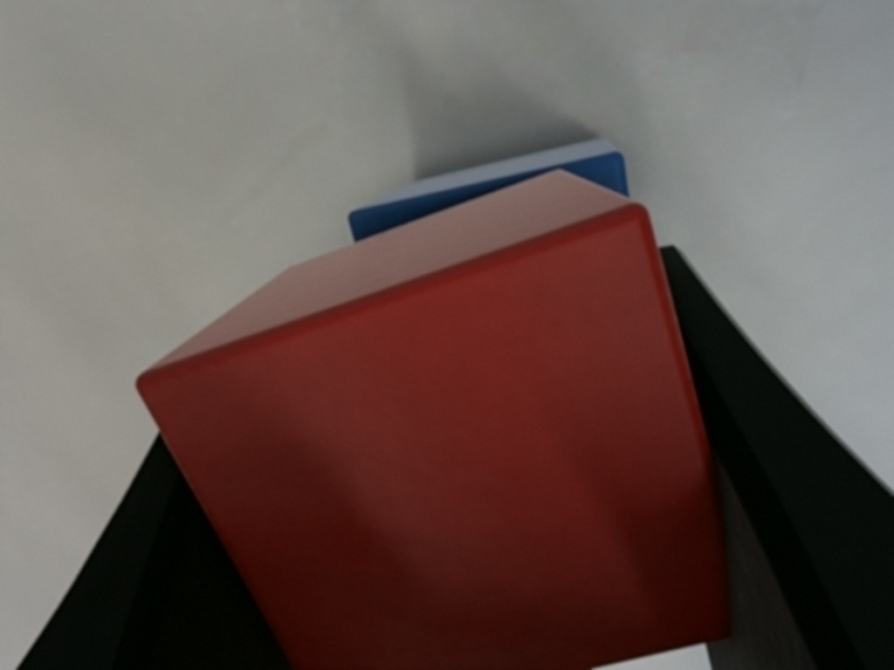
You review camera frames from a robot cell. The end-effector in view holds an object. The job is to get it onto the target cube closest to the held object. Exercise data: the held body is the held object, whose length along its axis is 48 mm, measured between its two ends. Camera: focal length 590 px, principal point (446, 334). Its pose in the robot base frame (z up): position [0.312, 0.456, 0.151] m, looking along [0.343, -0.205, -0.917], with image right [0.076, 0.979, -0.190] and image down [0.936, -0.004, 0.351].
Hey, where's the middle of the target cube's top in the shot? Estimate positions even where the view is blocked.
(503, 317)
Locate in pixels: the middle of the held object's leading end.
(466, 345)
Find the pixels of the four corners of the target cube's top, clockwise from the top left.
(342, 212), (624, 148), (661, 420), (410, 448)
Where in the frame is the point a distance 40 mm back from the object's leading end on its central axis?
(460, 470)
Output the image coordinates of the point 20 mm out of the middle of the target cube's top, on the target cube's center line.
(489, 361)
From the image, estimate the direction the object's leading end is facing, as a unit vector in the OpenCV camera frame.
[0.05, -0.32, 0.95]
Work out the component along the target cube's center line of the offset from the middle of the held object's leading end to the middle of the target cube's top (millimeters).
7 mm
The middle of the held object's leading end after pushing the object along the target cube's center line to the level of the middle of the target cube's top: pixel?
(472, 330)
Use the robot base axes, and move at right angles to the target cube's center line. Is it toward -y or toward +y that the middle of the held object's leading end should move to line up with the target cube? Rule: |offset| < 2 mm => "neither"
+y
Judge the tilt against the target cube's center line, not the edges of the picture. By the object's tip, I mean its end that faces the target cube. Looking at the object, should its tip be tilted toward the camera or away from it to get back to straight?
toward
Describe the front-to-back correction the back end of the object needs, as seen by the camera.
Leaning away from the camera
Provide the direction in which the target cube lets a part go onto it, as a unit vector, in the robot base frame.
[0.00, 0.00, -1.00]
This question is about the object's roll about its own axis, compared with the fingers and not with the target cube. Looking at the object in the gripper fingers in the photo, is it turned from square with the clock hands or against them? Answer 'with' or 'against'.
against
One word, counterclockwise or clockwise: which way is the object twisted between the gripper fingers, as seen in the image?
counterclockwise
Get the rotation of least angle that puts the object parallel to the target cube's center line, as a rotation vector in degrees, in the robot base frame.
[8, 1, 0]
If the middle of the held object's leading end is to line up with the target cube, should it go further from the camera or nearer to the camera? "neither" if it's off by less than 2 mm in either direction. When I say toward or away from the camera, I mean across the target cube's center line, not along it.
nearer
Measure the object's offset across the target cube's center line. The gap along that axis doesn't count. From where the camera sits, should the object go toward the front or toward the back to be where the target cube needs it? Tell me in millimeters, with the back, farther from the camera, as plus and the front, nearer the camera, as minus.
-5 mm
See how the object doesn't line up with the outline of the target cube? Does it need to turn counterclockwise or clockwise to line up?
clockwise
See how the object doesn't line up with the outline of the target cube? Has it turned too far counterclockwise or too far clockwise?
counterclockwise
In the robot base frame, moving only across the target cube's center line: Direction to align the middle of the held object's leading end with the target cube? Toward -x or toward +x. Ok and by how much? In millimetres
-x, 2 mm
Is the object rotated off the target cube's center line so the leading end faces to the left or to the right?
left
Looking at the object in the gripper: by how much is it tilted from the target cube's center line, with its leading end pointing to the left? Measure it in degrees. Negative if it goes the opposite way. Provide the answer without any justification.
7
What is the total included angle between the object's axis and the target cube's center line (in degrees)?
9°
